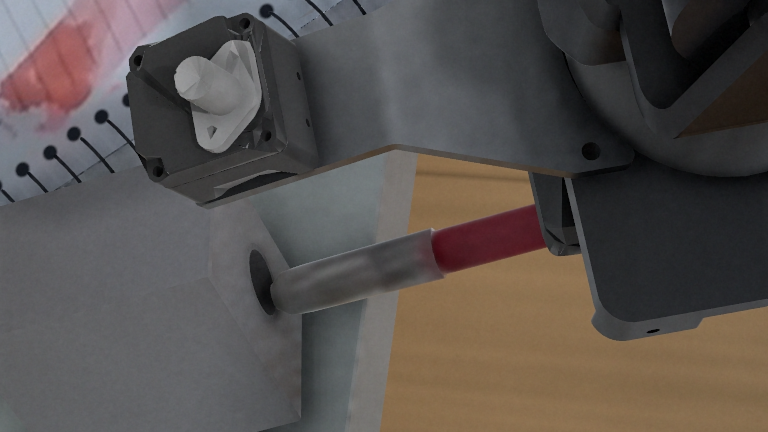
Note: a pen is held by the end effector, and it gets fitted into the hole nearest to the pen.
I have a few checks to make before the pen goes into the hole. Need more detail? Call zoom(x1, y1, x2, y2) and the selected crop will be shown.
zoom(200, 192, 440, 432)
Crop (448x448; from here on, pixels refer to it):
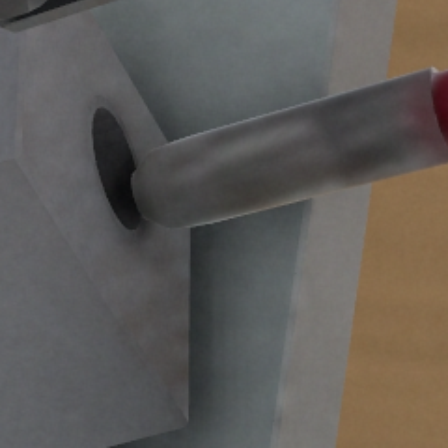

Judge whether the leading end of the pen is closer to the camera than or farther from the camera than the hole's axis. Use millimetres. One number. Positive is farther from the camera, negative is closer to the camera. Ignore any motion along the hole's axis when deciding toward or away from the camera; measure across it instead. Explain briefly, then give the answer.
Leading end at (136, 196), hole at (117, 168)
Gap along the axis ≈ 0.7 mm
Pushed straight in, it lands at (131, 198)
Its miss has a component of 5.7 px farther from the camera
Scale that way ≈ 2.36 px/mm
Offset = 5.7 / 2.36 = 2.4 mm
Answer: 2.4

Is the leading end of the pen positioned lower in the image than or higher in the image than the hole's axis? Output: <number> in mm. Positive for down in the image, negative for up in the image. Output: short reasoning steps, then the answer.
Leading end at (136, 196), hole at (117, 168)
Gap along the axis ≈ 0.7 mm
Pushed straight in, it lands at (131, 198)
Its miss has a component of 32.4 px down in the image
Scale that way ≈ 8.06 px/mm
Offset = 32.4 / 8.06 = 4.0 mm
Answer: 4.0

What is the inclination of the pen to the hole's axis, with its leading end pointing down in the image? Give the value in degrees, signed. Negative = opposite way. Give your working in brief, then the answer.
Leading end at (136, 196)
30 mm back along its center line: (363, 135)
If it were straight, that would be at (362, 135)
The difference has a component of 0.9 px down in the image
At about 8.16 px/mm, that's 0.9 / 8.16 = 0.1 mm
Its back end leans asin(0.1 / 30) = 0° that way
Answer: 0
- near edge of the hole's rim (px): (98, 173)
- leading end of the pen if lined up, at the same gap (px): (122, 167)
